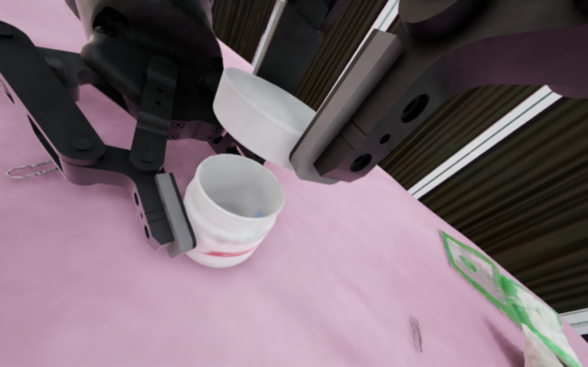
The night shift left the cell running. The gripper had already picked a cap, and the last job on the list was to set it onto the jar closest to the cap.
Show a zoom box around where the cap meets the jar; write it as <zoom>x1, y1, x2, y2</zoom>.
<zoom>150, 50, 370, 270</zoom>
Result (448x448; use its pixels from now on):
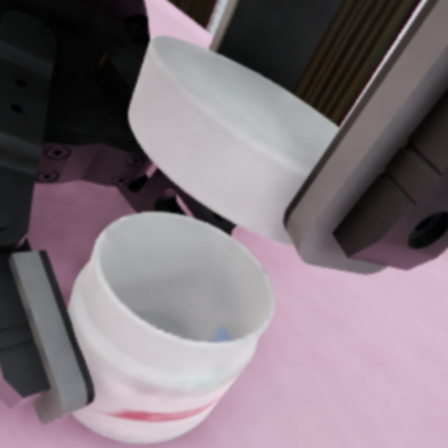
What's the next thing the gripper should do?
Shift the cap 2.0 mm left and 4.9 mm closer to the camera. Then slide it straight on.
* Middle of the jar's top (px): (196, 269)
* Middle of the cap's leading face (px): (259, 170)
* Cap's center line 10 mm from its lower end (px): (281, 129)
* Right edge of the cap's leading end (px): (359, 229)
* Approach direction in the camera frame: [-0.50, 0.68, 0.53]
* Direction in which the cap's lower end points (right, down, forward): [-0.51, 0.69, 0.52]
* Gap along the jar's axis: 29.4 mm
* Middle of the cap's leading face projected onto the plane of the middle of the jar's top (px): (209, 262)
